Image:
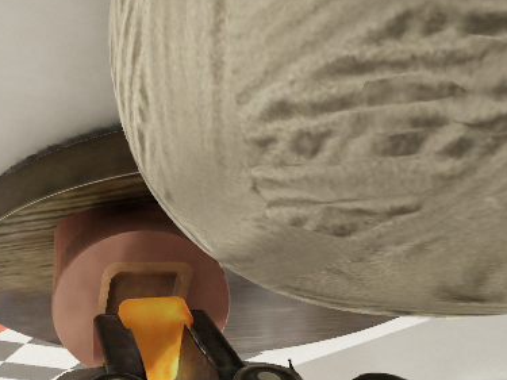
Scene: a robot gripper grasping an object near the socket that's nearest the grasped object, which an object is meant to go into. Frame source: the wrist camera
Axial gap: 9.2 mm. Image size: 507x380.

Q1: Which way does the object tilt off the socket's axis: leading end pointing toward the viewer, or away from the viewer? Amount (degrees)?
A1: toward, 5°
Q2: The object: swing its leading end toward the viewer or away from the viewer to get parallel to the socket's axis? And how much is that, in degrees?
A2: away, 5°
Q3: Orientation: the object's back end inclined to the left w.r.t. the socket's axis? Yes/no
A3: no
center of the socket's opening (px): x=140, y=310
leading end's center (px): x=145, y=327
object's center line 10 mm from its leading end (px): x=152, y=352
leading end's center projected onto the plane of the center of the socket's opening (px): x=142, y=309
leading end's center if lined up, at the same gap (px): x=143, y=329
